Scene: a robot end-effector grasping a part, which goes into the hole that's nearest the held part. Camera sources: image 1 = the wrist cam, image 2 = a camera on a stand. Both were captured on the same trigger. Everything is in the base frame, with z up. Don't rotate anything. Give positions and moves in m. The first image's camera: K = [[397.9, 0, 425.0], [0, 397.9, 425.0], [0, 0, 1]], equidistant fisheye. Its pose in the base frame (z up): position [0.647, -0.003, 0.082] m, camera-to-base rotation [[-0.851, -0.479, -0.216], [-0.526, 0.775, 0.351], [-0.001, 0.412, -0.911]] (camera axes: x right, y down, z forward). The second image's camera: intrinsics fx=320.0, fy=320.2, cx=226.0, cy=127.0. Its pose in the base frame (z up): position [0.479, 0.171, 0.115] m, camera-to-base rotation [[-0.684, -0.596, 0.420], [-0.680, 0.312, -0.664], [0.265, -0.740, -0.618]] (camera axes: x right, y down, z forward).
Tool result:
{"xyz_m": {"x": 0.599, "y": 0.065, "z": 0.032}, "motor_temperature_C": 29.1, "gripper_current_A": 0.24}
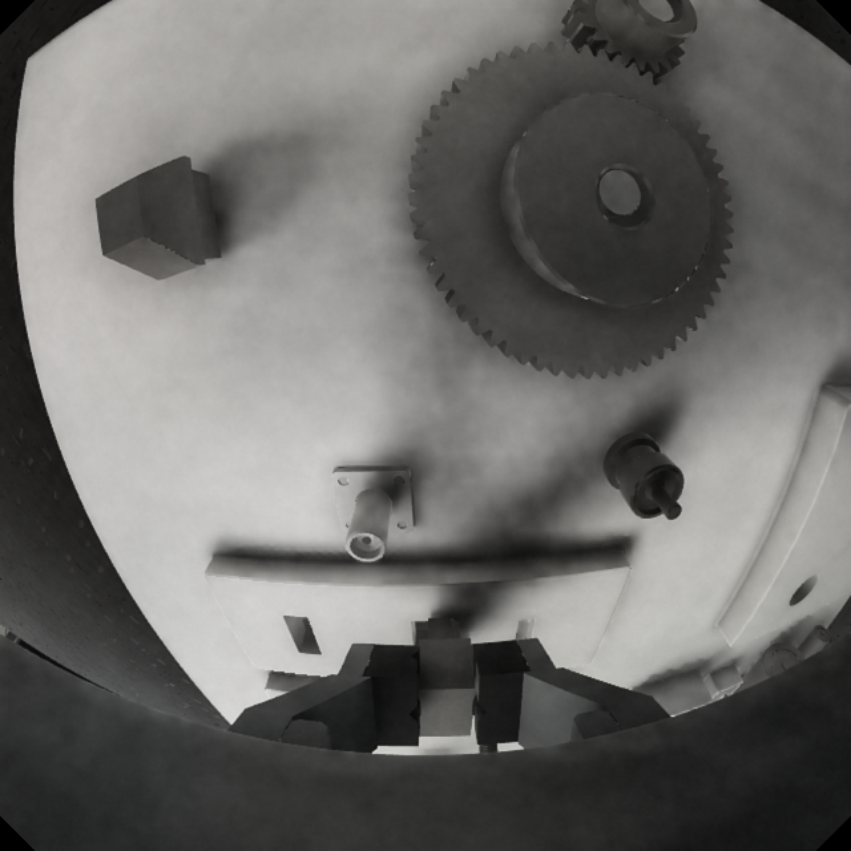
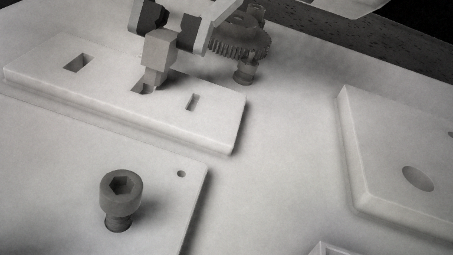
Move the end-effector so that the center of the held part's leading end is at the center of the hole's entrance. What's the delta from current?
{"x": 0.001, "y": 0.005, "z": -0.002}
